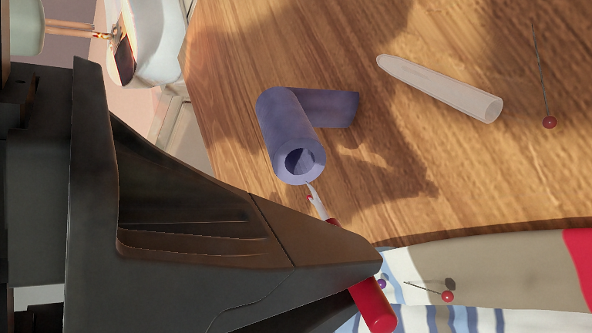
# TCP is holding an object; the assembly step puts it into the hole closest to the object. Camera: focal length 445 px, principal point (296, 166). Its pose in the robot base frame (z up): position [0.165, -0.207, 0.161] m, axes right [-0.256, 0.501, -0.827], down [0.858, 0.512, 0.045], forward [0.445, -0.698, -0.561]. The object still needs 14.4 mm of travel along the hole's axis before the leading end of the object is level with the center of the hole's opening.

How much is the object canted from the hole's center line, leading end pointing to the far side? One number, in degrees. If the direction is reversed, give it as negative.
3
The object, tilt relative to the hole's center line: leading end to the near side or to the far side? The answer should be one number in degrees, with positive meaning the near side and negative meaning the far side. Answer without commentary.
-3
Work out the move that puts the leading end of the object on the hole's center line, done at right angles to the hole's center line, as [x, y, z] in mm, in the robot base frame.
[0.4, 0.3, -0.9]
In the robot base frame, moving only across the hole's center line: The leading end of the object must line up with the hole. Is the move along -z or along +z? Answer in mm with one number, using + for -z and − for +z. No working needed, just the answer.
0.9
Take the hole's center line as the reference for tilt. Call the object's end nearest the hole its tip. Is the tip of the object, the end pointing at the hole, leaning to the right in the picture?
No
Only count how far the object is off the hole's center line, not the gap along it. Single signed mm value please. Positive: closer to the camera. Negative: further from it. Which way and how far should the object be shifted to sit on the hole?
-0.9
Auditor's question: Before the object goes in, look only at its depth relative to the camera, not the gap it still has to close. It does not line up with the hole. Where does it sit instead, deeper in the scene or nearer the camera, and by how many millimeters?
Nearer the camera, 0.9 mm
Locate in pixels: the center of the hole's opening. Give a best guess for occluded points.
(299, 162)
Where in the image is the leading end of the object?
(305, 180)
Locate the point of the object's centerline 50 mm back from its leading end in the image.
(356, 273)
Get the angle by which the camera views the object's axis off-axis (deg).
32 degrees
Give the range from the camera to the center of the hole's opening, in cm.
16.8 cm
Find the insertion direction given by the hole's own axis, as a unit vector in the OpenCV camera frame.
[-0.20, -0.50, 0.85]
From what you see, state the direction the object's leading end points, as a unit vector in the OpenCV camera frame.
[-0.23, -0.44, 0.87]
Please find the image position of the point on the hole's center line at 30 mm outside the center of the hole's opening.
(318, 207)
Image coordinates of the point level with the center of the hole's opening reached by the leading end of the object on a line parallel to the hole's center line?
(297, 160)
